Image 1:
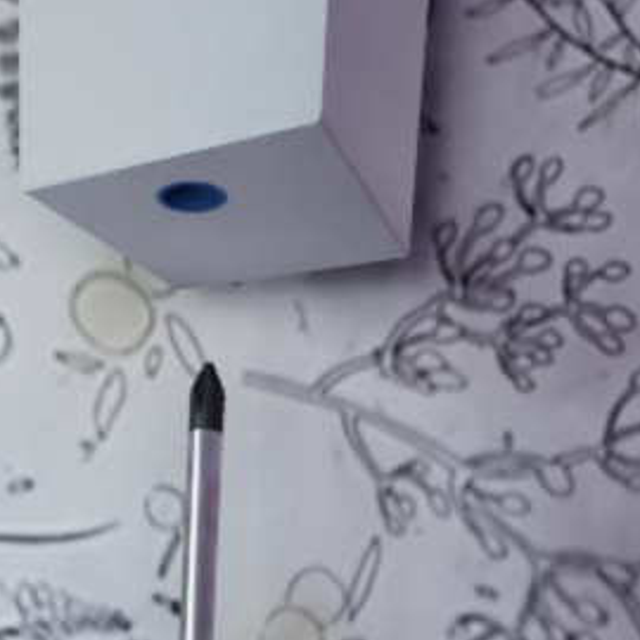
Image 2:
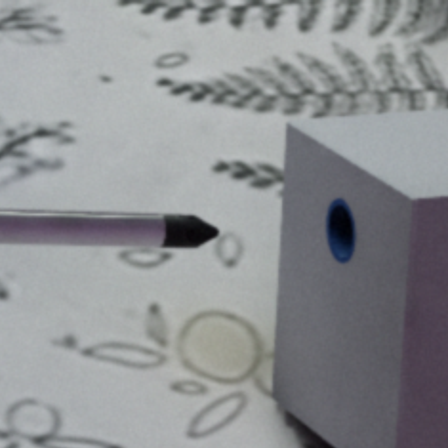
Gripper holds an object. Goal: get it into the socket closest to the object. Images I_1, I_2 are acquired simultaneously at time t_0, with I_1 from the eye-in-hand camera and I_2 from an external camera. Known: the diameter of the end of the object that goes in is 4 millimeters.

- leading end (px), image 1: (208, 363)
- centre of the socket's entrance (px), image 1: (191, 197)
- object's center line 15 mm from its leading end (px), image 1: (202, 500)
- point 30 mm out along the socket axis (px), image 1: (183, 474)
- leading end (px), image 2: (217, 232)
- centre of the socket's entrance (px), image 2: (340, 230)
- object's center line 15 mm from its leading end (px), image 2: (101, 229)
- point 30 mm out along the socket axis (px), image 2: (111, 251)
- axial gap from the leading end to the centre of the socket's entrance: 18 mm
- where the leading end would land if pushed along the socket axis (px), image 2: (357, 220)
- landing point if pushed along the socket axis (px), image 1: (215, 180)
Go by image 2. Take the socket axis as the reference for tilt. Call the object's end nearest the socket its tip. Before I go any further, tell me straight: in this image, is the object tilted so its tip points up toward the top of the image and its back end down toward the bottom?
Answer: No
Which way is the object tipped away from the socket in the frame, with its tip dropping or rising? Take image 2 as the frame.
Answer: dropping
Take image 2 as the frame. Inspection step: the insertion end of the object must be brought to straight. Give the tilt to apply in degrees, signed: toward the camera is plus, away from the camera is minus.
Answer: 5°
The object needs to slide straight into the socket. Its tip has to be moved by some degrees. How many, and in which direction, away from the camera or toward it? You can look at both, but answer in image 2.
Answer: 5 degrees, toward the camera.
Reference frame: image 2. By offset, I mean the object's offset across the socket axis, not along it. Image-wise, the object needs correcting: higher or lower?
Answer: Lower
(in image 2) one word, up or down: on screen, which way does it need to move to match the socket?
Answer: down
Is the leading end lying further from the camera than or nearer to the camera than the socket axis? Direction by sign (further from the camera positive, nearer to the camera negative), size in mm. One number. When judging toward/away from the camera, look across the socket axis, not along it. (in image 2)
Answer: -5
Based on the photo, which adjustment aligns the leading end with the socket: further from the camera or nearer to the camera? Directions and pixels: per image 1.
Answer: further
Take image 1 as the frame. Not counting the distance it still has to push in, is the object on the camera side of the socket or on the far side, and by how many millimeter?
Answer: On the camera side, 4 mm.
